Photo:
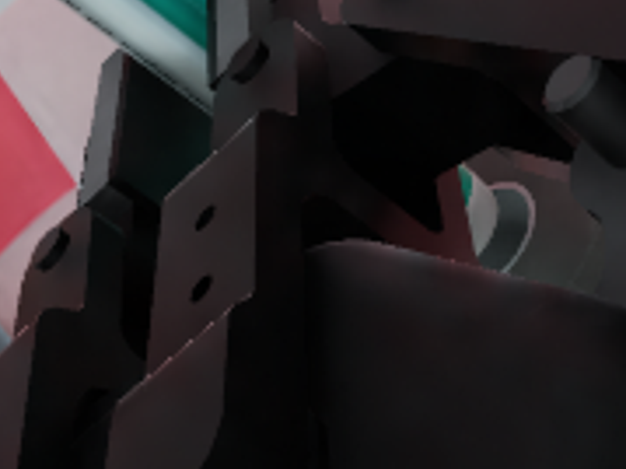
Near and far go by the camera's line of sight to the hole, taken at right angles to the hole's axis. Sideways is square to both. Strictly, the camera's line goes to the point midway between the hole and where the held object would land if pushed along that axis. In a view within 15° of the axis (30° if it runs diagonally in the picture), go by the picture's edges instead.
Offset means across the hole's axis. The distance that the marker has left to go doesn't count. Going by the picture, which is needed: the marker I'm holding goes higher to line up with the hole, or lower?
higher
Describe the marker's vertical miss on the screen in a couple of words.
Too far down
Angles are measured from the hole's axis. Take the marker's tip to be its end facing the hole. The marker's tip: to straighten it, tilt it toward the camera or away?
Away, by 4°.
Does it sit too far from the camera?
Yes.
